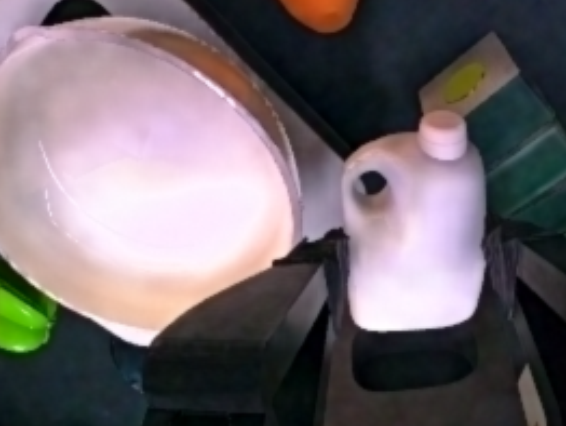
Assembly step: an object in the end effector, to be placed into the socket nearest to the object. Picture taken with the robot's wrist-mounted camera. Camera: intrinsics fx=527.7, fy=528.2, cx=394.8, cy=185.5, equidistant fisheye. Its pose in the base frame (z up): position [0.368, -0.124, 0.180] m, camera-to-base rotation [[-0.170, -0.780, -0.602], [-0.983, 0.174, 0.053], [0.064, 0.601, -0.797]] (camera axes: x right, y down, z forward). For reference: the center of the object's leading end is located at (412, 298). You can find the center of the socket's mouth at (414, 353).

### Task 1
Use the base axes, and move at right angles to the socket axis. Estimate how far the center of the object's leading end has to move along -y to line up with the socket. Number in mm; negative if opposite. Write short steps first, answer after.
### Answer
Move right ≈ -0.7 mm, along [-0.11, -0.99, 0.03]
Move to the far side ≈ -5.9 mm, along [0.00, -0.03, -1.00]
y: -0.7 × -0.99 + -5.9 × -0.03 = 0.9 mm
So: -0.9
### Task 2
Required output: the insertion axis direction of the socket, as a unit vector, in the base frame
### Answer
[-0.99, 0.11, 0.00]
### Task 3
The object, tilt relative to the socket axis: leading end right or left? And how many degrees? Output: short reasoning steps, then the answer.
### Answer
Leading end at (412, 298)
50 mm back along its center line: (417, 179)
If it were straight, that would be at (404, 178)
The difference has a component of 12.3 px right
At about 3.68 px/mm, that's 12.3 / 3.68 = 3.3 mm
Its back end leans asin(3.3 / 50) = 4° that way, so its leading end points left
So: left, 4°
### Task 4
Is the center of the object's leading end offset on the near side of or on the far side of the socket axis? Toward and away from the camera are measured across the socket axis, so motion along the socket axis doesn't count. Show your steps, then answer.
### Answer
Leading end at (412, 298), socket at (414, 353)
Gap along the axis ≈ 23.6 mm
Pushed straight in, it lands at (415, 340)
Its miss has a component of 13.0 px to the far side
Scale that way ≈ 2.21 px/mm
Offset = 13.0 / 2.21 = 5.9 mm
So: far side
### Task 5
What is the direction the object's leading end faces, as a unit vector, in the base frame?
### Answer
[-0.99, 0.17, -0.01]
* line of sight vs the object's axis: 40°
